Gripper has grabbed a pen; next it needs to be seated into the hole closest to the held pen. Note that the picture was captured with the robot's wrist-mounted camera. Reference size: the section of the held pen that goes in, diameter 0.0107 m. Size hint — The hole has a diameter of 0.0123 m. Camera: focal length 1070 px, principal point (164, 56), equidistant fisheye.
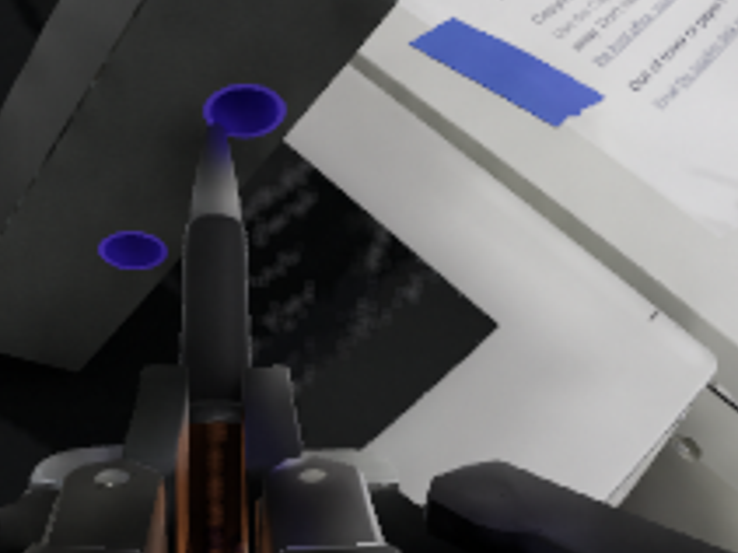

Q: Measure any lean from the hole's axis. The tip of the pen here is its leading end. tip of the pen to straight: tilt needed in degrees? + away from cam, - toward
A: +10°
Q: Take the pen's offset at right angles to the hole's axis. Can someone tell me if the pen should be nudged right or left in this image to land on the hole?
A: It should be nudged right.
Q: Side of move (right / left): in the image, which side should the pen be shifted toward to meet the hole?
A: Right
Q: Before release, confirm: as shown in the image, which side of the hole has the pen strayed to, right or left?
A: Left
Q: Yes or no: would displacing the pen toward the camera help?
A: Yes
